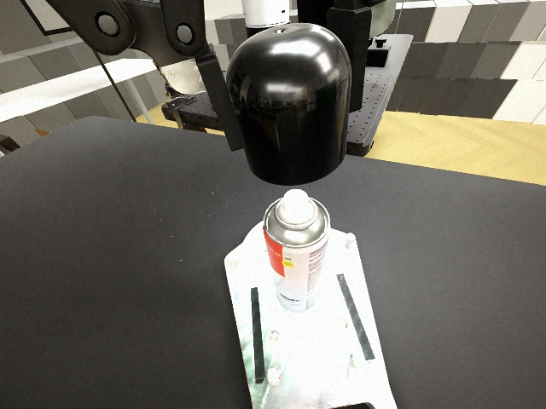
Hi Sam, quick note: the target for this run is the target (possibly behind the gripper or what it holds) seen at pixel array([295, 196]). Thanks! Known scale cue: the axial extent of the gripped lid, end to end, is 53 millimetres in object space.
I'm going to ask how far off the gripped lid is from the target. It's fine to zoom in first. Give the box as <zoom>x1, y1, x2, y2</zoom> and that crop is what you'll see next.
<zoom>140, 0, 420, 280</zoom>
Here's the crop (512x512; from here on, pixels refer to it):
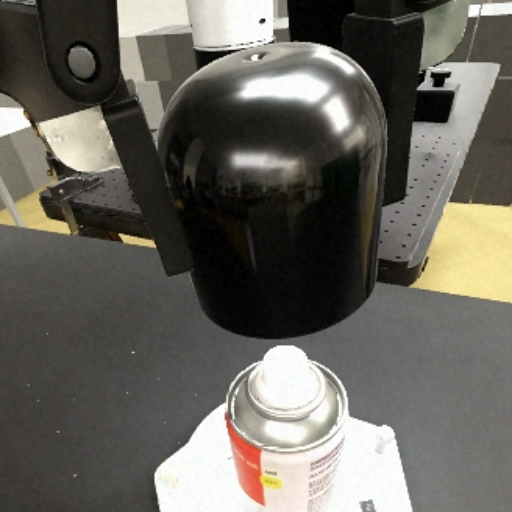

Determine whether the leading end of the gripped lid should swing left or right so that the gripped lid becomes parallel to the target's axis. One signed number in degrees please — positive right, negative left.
-5

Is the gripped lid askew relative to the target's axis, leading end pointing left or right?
right

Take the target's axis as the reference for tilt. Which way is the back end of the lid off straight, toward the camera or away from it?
Toward the camera, by 4°.

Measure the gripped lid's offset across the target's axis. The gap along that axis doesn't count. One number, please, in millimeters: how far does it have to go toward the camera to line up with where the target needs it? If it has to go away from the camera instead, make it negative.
-3 mm

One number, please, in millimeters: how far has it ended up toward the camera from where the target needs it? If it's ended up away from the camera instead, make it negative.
+3 mm
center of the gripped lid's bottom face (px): x=283, y=275
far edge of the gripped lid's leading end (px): x=282, y=227
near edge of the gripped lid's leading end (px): x=285, y=339
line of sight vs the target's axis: 45 deg

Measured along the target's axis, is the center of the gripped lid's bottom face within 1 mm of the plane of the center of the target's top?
no
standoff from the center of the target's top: 3.8 cm
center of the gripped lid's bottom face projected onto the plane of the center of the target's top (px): x=284, y=364
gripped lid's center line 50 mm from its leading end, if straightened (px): x=280, y=66
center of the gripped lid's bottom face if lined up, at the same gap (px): x=283, y=270
